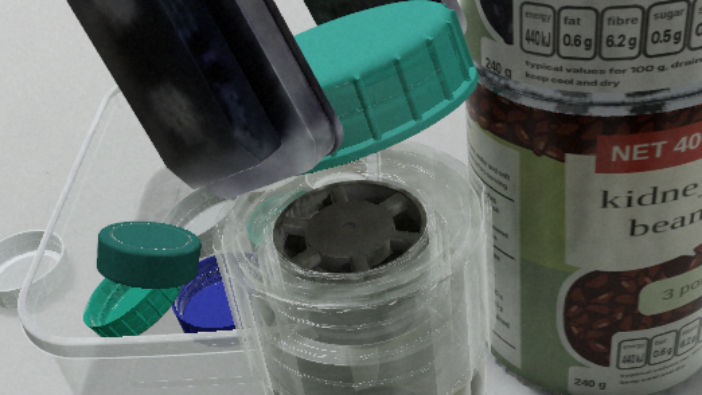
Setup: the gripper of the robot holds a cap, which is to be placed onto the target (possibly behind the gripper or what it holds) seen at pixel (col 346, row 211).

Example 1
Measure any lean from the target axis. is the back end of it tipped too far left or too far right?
left
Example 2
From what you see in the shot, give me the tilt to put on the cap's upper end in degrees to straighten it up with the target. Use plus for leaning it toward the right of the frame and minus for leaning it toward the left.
11°
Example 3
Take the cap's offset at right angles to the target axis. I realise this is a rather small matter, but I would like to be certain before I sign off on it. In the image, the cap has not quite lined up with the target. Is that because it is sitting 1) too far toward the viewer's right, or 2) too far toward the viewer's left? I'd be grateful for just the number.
1
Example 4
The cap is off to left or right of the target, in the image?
Right
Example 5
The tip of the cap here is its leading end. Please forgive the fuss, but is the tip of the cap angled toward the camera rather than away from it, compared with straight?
Yes
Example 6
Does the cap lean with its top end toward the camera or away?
away
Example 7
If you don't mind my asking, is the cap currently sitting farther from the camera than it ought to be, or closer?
closer
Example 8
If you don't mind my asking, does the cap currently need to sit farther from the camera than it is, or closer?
farther
